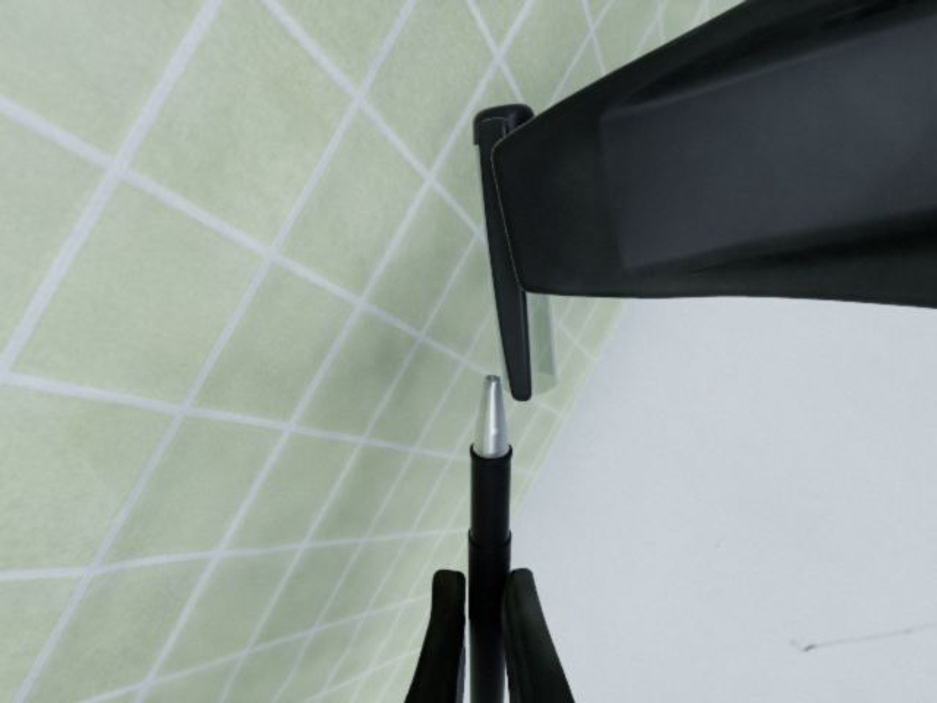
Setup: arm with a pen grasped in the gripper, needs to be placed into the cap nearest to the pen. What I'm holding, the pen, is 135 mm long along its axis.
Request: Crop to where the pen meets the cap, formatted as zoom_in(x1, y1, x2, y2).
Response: zoom_in(380, 300, 600, 520)
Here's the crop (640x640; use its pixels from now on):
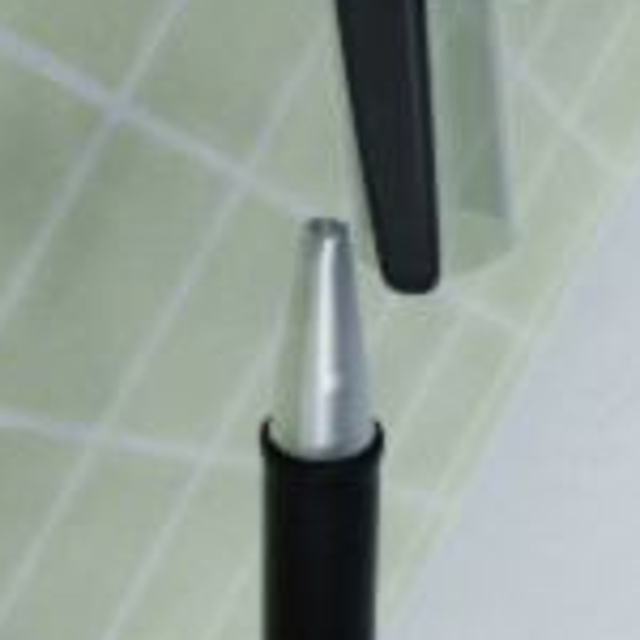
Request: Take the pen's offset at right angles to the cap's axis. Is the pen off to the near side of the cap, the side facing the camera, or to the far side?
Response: far
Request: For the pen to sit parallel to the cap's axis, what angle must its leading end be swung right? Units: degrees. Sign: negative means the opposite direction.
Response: -8
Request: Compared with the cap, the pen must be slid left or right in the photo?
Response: Right
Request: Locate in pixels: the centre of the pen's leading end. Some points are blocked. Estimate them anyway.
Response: [325, 225]
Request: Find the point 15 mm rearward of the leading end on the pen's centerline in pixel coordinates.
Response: [321, 427]
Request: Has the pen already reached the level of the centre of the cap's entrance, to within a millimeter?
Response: yes
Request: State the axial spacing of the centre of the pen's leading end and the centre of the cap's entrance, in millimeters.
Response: 0.5
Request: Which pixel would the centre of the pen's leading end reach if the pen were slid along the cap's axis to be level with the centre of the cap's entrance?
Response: [324, 218]
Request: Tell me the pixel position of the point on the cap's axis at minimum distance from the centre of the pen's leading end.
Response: [436, 248]
